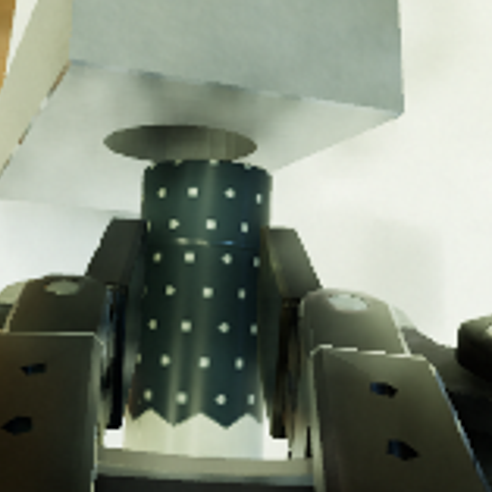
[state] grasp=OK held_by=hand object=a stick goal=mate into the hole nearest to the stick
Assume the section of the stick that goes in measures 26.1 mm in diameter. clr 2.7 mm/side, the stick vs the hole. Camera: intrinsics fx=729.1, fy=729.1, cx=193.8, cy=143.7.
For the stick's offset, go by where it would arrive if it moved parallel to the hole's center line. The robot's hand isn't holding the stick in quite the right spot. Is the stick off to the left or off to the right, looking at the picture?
It's off to the right.

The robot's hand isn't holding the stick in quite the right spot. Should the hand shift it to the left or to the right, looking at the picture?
It should shift it to the left.

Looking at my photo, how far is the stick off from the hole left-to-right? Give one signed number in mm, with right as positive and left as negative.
+5.8 mm
